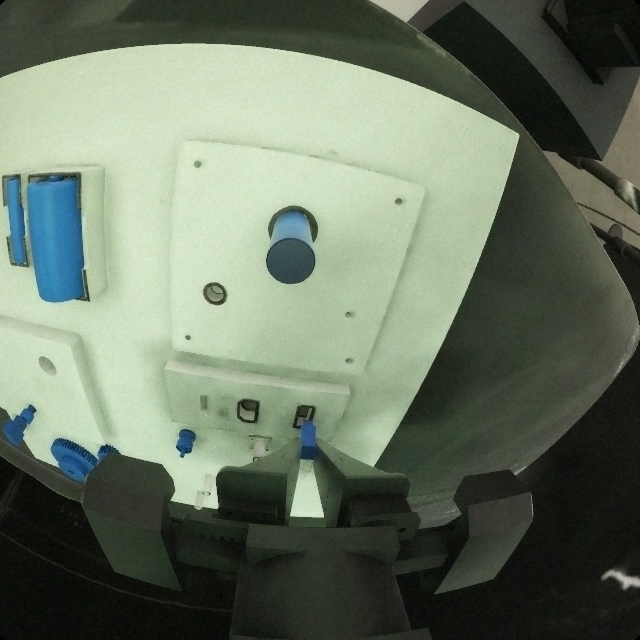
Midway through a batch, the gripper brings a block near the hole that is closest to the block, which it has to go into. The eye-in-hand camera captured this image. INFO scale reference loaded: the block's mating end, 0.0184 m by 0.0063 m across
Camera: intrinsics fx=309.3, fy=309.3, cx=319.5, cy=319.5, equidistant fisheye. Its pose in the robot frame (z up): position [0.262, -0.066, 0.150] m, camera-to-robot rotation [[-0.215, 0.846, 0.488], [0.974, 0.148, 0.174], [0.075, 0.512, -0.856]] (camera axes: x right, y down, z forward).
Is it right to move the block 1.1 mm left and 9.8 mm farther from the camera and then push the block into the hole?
No. That move goes the wrong way. Swing the block's tail end 23° farther from the camera, pivoting on its leading end. Twist it 5° clockwise, as seen from its tail end. Move the block 1.1 mm left and 9.8 mm closer to the camera. Then guide it straight in.
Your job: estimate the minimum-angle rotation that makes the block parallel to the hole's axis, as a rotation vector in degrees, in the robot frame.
[-5, 23, 0]
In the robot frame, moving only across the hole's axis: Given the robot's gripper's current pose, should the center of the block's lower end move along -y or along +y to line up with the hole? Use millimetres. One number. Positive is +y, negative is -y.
-3.3
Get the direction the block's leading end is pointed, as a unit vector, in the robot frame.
[0.39, 0.09, -0.92]
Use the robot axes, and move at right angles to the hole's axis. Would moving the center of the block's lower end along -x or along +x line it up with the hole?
-x
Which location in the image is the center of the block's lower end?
[306, 432]
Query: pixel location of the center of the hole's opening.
[304, 417]
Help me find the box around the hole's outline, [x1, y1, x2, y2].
[295, 407, 312, 427]
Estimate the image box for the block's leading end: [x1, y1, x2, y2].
[300, 419, 312, 444]
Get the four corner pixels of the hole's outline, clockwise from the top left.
[301, 407], [312, 408], [306, 427], [295, 426]
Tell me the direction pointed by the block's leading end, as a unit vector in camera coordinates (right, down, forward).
[-0.07, -0.13, 0.99]
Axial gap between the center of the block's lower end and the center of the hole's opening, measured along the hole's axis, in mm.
4.5 mm
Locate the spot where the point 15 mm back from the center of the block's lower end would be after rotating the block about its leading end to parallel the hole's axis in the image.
[307, 450]
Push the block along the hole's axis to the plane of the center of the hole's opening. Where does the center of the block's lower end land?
[306, 426]
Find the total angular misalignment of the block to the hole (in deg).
23
